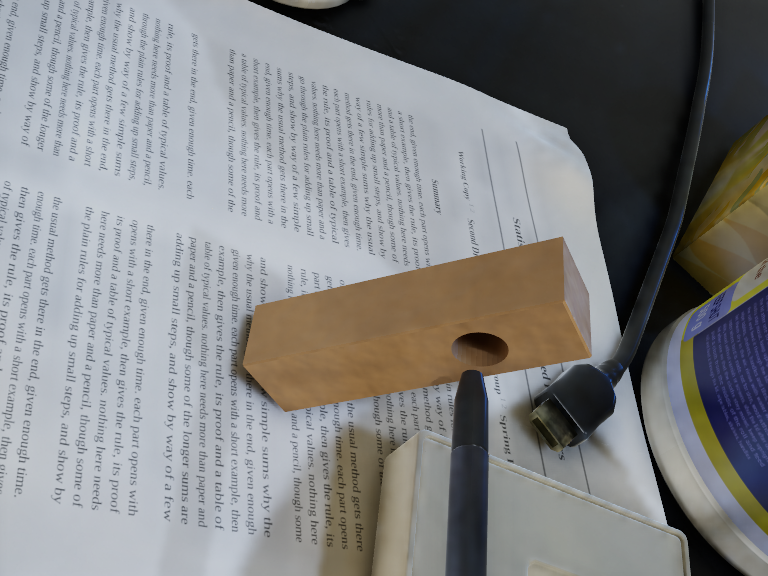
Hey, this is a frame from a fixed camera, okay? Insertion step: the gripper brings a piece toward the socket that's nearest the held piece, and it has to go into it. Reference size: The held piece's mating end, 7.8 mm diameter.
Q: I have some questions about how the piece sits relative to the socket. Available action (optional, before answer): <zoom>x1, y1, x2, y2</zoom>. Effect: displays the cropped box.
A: <zoom>390, 310, 560, 480</zoom>
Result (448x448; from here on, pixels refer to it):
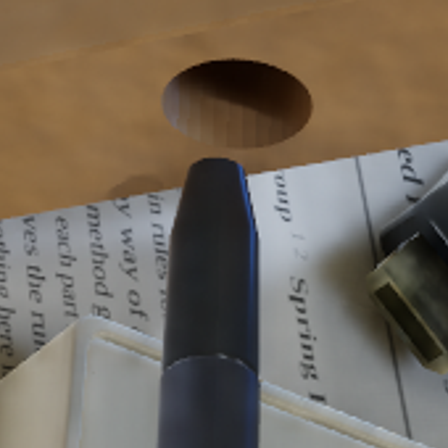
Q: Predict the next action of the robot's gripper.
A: It's lined up and straight, so push it straight in.
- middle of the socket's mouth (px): (236, 105)
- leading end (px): (216, 164)
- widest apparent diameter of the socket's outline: 151 px
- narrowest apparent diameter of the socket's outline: 89 px
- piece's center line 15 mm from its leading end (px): (212, 311)
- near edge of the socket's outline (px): (239, 59)
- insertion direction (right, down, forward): [0.09, -0.77, 0.64]
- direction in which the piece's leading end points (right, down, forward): [0.08, -0.77, 0.63]
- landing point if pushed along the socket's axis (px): (219, 113)
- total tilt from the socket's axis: 1°
